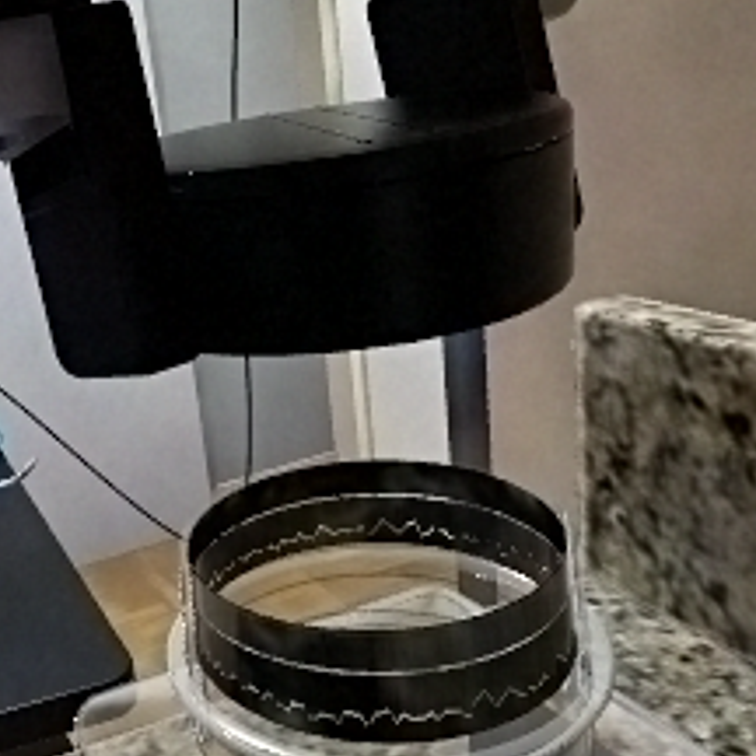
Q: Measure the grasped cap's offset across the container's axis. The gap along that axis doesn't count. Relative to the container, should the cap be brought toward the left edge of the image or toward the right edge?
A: It should be brought toward the right edge.
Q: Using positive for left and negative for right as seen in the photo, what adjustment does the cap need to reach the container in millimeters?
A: -2 mm
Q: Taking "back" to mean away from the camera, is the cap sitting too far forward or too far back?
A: too far back
